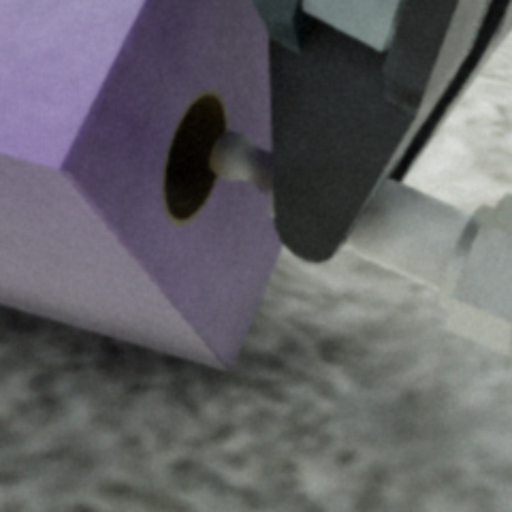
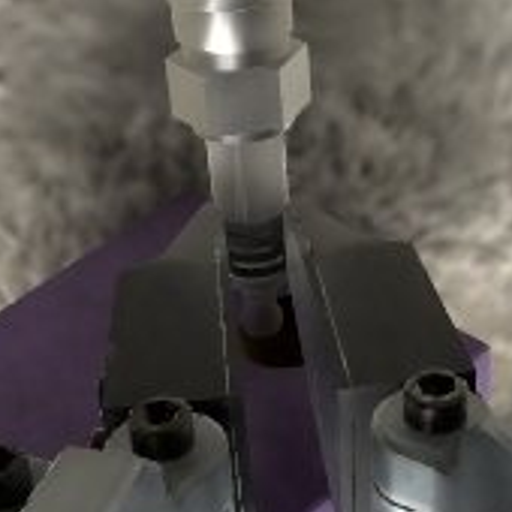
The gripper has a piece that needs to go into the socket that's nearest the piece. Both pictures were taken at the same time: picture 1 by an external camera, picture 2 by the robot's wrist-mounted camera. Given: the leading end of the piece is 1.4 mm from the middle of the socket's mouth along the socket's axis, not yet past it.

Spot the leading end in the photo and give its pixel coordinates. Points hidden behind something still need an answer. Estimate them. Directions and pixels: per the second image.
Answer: (262, 326)
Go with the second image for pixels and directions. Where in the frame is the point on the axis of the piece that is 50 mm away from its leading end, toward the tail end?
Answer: (231, 6)
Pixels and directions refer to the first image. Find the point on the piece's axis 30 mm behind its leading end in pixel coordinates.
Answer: (433, 242)
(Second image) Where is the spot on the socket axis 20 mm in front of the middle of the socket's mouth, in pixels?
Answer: (269, 226)
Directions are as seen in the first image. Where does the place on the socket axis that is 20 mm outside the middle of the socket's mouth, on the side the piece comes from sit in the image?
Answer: (348, 199)
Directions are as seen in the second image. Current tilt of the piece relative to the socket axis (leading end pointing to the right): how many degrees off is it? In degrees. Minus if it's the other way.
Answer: -6
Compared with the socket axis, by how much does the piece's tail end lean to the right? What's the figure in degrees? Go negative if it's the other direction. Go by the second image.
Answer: 6
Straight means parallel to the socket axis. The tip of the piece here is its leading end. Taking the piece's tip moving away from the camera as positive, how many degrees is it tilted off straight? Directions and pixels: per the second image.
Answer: -5°
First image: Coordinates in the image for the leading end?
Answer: (221, 151)
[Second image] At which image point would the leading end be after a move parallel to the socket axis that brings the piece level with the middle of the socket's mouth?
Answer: (263, 332)
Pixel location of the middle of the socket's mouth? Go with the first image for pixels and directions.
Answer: (196, 157)
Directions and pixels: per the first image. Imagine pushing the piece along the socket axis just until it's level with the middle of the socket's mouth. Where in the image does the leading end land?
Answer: (211, 148)
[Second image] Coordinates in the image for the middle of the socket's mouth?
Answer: (289, 329)
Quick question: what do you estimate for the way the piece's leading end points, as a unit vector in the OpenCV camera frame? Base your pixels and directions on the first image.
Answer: [-0.91, -0.39, 0.14]
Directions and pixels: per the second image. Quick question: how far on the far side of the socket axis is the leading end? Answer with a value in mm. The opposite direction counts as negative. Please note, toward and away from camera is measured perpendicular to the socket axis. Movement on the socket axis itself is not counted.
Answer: 0.5
